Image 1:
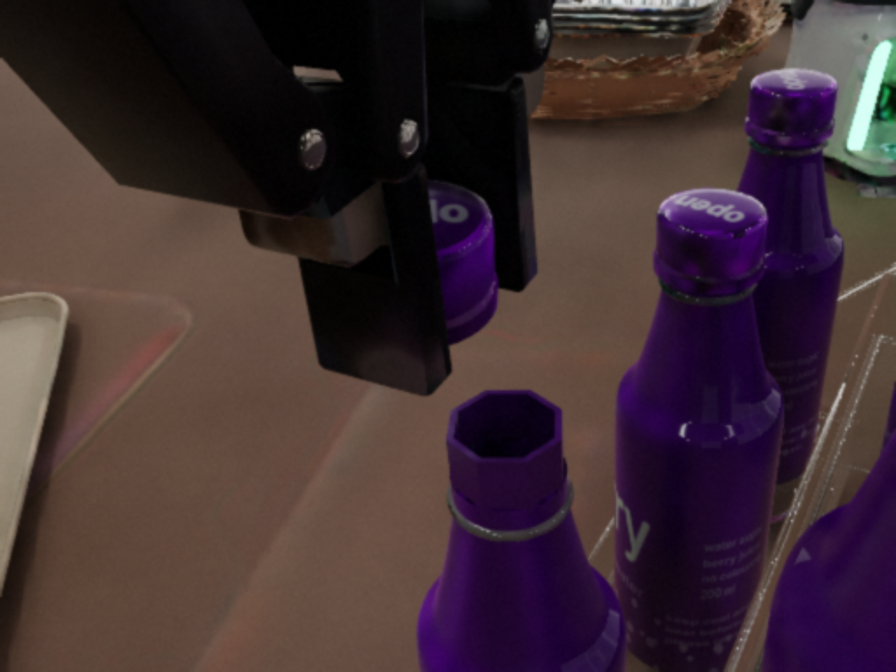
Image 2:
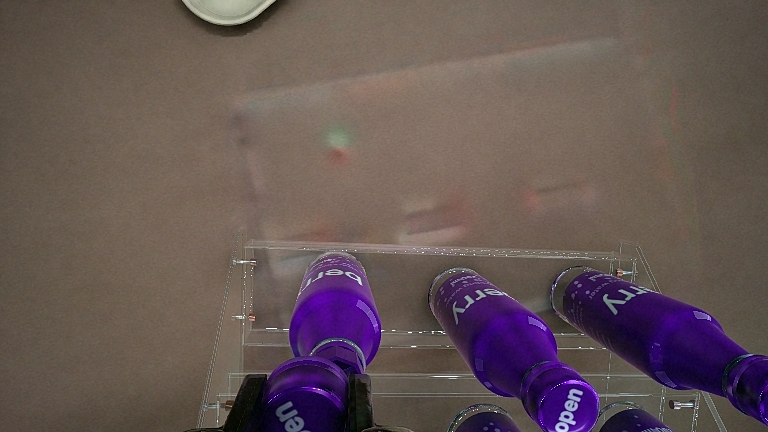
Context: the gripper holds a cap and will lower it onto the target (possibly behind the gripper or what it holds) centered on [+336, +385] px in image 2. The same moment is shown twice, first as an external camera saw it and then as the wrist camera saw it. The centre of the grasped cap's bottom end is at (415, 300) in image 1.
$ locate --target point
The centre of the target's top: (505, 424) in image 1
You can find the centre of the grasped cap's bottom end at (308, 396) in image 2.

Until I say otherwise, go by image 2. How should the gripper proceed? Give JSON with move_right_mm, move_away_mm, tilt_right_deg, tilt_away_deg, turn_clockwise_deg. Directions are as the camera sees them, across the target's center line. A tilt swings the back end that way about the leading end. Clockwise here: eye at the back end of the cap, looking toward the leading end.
{"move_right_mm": 9.8, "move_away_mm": 10.7, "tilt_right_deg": 2, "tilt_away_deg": -5, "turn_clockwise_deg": 0}
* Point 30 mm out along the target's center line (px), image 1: (495, 294)
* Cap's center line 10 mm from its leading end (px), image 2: (305, 414)
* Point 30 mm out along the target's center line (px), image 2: (336, 424)
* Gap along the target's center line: 32 mm
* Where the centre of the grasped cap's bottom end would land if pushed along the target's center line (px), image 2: (312, 359)
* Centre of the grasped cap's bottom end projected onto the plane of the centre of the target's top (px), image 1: (432, 438)
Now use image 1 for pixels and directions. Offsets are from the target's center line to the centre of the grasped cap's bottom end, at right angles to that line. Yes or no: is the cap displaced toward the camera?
Yes
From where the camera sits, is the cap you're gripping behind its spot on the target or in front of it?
In front
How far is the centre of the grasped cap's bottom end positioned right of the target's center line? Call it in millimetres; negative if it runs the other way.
-14
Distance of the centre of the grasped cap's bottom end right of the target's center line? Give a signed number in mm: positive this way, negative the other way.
-14
